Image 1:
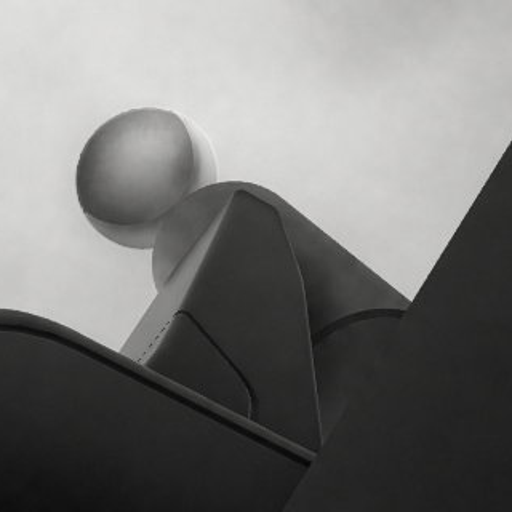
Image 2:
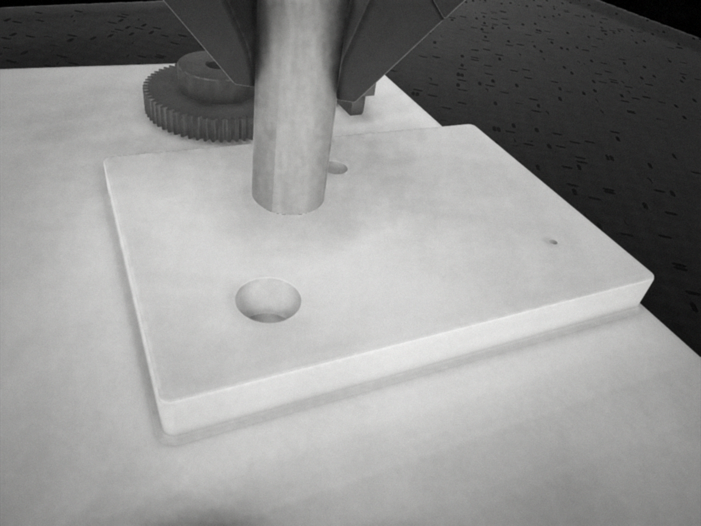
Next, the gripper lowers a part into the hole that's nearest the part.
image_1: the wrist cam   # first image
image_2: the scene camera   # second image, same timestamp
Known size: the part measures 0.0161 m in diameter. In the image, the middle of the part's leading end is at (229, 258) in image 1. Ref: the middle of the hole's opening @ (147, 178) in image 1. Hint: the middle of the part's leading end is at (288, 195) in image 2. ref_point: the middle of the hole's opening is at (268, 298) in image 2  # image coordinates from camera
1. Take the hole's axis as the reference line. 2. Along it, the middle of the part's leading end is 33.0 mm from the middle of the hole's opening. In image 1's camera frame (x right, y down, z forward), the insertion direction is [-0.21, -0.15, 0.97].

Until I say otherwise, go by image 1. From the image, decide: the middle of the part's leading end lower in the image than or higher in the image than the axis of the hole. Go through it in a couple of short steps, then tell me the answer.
Leading end at (229, 258), hole at (147, 178)
Gap along the axis ≈ 33.0 mm
Pushed straight in, it lands at (166, 198)
Its miss has a component of 20.6 px down in the image
Scale that way ≈ 8.31 px/mm
Offset = 20.6 / 8.31 = 2.5 mm
Final answer: lower

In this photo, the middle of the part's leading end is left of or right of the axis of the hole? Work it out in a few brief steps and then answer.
Leading end at (229, 258), hole at (147, 178)
Gap along the axis ≈ 33.0 mm
Pushed straight in, it lands at (166, 198)
Its miss has a component of 19.3 px right
Scale that way ≈ 8.31 px/mm
Offset = 19.3 / 8.31 = 2.3 mm
Final answer: right

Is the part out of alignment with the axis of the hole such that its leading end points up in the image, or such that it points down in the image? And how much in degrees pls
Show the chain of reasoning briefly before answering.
Leading end at (229, 258)
30 mm back along its center line: (309, 342)
If it were straight, that would be at (310, 336)
The difference has a component of 6.6 px down in the image
At about 11.55 px/mm, that's 6.6 / 11.55 = 0.6 mm
Its tail end leans asin(0.6 / 30) = 1° that way, so its leading end points up in the image
Final answer: 1 deg up

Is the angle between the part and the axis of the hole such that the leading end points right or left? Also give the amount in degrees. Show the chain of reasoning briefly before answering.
Leading end at (229, 258)
30 mm back along its center line: (309, 342)
If it were straight, that would be at (310, 336)
The difference has a component of 0.6 px left
At about 11.51 px/mm, that's 0.6 / 11.51 = 0.1 mm
Its tail end leans asin(0.1 / 30) = 0° that way
Final answer: 0 deg
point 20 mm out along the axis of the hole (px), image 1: (181, 210)
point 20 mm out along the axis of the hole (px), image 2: (271, 237)
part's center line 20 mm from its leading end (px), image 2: (294, 112)
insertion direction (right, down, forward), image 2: [-0.13, 0.77, 0.63]
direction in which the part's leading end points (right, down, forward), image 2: [-0.14, 0.76, 0.64]
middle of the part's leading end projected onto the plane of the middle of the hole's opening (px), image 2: (280, 302)

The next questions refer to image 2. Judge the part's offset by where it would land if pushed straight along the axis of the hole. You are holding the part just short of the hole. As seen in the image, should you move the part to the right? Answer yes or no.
No

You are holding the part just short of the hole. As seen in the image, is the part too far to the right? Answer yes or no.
Yes
